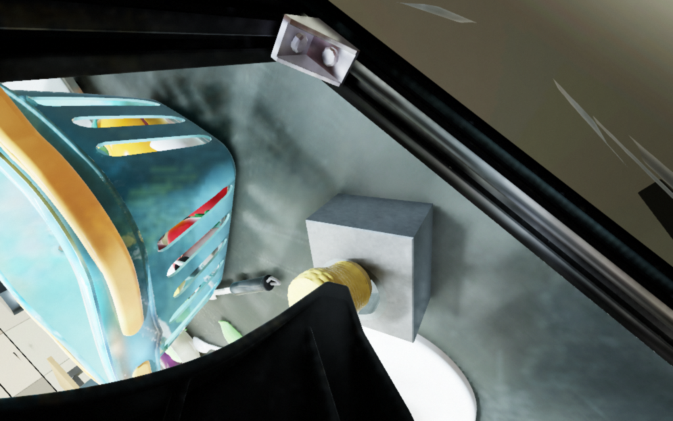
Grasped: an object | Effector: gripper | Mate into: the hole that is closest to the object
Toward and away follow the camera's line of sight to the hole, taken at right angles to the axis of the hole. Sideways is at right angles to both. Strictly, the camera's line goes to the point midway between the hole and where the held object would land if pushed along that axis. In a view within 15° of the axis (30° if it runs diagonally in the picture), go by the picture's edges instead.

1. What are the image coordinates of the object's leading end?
(354, 280)
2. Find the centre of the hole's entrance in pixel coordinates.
(351, 290)
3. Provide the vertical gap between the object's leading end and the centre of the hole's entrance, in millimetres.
4 mm
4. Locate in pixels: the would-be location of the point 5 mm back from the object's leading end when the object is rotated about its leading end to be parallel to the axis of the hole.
(350, 285)
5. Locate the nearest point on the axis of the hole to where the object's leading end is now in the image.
(348, 294)
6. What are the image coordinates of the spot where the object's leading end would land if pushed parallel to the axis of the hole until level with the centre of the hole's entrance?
(357, 276)
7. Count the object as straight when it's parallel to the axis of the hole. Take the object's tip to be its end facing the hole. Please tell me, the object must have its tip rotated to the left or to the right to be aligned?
To the left.
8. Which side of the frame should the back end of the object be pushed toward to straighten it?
Right
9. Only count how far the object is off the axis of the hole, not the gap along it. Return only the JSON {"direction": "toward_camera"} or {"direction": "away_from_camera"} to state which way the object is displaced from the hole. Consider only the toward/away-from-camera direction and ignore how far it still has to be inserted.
{"direction": "toward_camera"}
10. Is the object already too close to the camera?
Yes
